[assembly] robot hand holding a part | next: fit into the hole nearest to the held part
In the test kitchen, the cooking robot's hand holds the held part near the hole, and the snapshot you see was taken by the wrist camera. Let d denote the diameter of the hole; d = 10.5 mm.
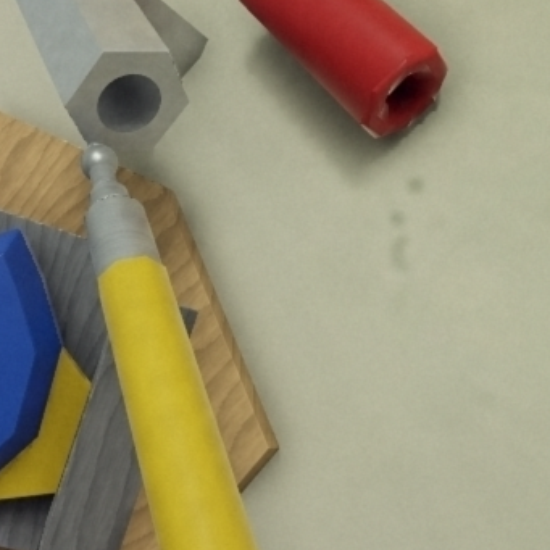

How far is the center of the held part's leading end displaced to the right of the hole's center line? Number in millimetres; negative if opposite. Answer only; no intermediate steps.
-8.0
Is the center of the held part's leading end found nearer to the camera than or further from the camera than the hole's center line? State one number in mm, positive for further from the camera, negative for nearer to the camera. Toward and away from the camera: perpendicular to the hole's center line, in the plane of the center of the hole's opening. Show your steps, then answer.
Leading end at (94, 145), hole at (129, 104)
Gap along the axis ≈ 0.3 mm
Pushed straight in, it lands at (93, 144)
Its miss has a component of 20.2 px further from the camera
Scale that way ≈ 5.17 px/mm
Offset = 20.2 / 5.17 = 3.9 mm
=> +3.9
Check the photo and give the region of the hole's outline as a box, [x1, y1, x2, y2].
[97, 74, 161, 132]
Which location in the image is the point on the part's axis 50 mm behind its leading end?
(166, 404)
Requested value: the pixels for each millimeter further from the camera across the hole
5.3
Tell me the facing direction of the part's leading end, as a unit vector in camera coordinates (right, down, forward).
[-0.28, -0.71, 0.65]
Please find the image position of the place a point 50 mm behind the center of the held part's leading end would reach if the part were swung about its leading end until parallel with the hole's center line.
(208, 388)
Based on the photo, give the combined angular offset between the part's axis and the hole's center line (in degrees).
6 degrees
